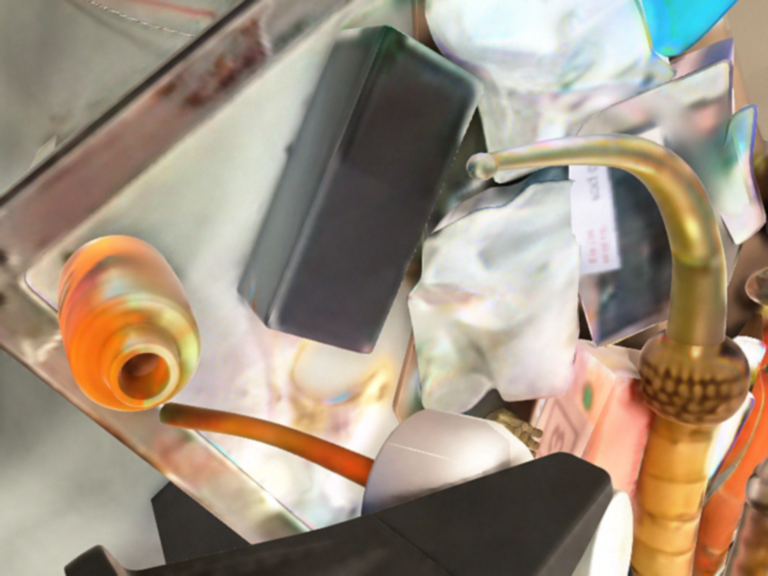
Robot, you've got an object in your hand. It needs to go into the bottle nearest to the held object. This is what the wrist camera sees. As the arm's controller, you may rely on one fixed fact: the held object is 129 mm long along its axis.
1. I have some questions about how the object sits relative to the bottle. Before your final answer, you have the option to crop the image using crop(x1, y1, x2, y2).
crop(50, 310, 210, 470)
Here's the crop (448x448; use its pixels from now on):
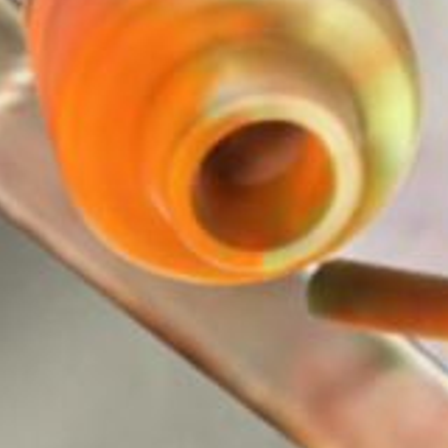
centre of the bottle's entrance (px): [266, 184]
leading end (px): [330, 289]
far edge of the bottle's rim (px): [286, 243]
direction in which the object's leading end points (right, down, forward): [-0.79, -0.06, 0.61]
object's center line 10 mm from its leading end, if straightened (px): [345, 333]
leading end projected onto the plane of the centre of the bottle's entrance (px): [314, 243]

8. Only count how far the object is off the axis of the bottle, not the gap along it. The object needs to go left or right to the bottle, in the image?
Left

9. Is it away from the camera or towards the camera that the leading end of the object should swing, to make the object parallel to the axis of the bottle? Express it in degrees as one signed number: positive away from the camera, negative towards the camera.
-3

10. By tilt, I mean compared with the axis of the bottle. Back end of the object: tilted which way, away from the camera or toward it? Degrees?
Toward the camera, 3°

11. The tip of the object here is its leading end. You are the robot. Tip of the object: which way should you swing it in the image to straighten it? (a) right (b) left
a

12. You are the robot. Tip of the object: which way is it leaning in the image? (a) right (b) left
b

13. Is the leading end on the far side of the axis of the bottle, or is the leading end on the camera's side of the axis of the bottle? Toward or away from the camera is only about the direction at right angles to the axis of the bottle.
far side
